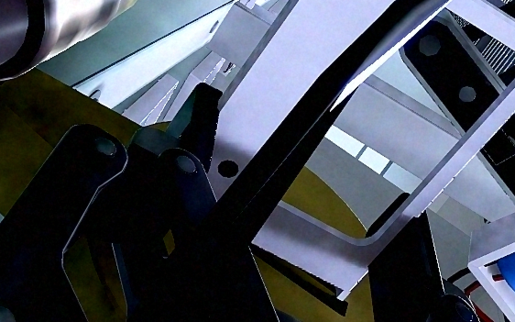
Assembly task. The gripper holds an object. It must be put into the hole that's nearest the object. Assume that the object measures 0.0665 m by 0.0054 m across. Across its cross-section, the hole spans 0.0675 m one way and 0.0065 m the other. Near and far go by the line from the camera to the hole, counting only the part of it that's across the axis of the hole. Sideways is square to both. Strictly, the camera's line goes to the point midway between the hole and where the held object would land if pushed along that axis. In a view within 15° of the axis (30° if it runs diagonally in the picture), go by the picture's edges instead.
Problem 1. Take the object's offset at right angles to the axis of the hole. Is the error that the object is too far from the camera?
No
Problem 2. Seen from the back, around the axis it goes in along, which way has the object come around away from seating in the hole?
Counterclockwise
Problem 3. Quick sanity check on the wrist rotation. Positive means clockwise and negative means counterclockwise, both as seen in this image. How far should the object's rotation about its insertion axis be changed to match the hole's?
16°
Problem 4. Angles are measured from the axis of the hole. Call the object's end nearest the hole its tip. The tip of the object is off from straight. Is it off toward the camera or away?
toward
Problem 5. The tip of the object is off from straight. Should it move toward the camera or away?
away
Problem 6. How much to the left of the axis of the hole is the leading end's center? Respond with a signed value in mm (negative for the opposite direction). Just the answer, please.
0.5
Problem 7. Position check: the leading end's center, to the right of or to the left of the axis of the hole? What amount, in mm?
left, 0.5 mm
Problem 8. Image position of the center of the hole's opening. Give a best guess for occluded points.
(253, 245)
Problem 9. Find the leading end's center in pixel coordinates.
(249, 247)
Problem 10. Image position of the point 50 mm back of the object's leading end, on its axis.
(347, 127)
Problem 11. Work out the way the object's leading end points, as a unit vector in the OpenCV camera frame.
[-0.53, 0.77, 0.37]
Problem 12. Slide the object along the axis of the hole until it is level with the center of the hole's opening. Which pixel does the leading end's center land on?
(245, 253)
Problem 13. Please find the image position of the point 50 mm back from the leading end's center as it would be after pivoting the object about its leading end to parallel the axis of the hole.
(338, 130)
